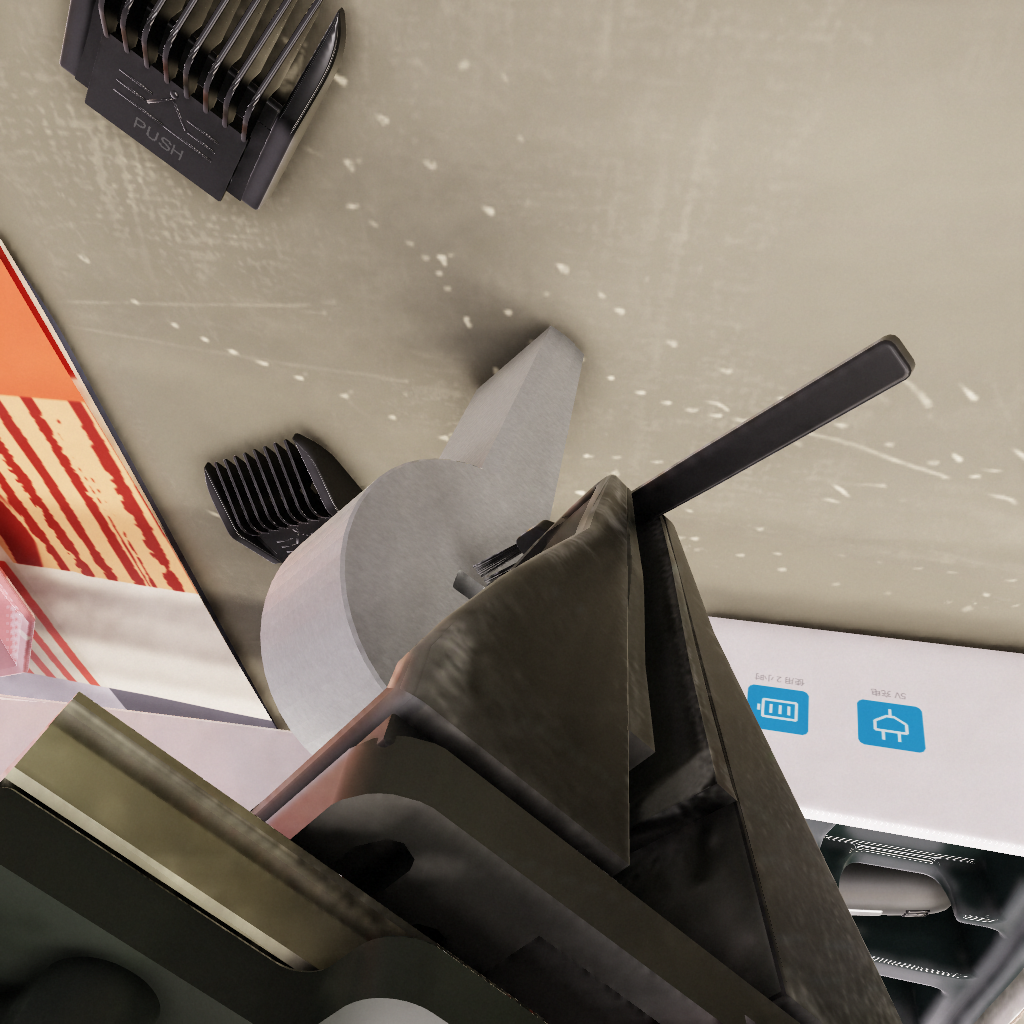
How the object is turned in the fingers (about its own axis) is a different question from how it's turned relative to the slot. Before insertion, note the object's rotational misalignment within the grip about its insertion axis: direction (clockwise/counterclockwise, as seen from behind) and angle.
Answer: Clockwise, 17°
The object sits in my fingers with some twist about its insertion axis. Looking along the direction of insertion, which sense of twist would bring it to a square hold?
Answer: Counterclockwise
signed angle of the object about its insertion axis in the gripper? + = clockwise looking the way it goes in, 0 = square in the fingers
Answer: +17°
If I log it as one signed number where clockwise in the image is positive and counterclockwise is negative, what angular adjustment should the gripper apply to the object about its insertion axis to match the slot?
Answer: -24°
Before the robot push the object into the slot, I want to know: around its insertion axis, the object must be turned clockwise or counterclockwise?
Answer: Counterclockwise
